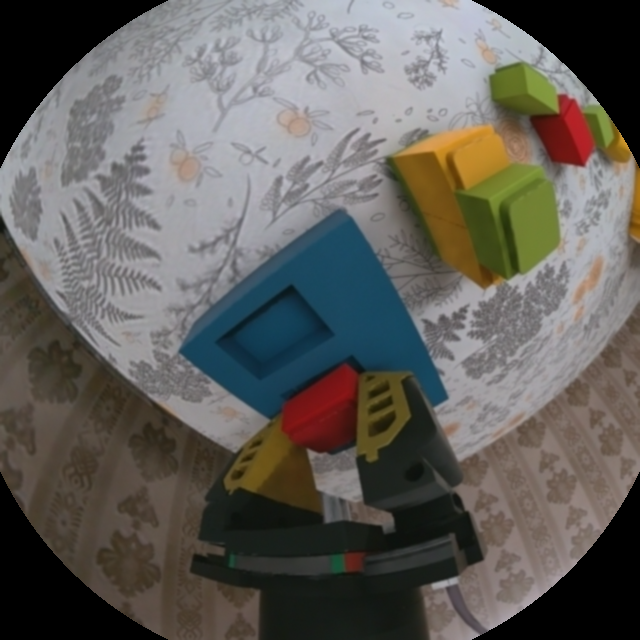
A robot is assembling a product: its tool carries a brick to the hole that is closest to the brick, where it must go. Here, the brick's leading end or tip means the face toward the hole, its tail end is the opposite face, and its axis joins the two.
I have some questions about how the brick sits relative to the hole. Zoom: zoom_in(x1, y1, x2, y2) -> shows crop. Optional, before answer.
zoom_in(260, 320, 440, 500)
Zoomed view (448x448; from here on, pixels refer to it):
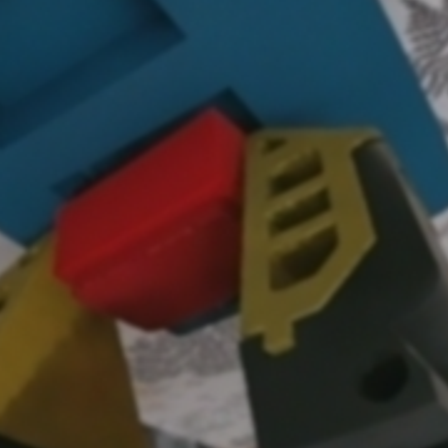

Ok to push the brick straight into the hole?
No. Swing the brick's tail end 4 deg right, pivoting on its leading end. Roll it 8 deg clockwise, as seen from its tail end. Then guide it straight in.

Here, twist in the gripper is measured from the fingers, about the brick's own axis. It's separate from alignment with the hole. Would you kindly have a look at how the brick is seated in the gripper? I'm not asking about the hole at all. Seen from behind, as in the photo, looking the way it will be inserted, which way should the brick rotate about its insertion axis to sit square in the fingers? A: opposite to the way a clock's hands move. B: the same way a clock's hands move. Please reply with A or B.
B
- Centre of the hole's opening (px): (175, 178)
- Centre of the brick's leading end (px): (176, 196)
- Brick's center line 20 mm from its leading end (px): (181, 267)
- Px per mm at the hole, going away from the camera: 2.7
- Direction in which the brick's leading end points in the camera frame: [-0.02, -0.52, 0.85]
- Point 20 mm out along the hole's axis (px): (186, 247)
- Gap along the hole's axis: 5.4 mm
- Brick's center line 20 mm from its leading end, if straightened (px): (187, 268)
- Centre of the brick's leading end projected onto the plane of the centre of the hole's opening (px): (173, 179)
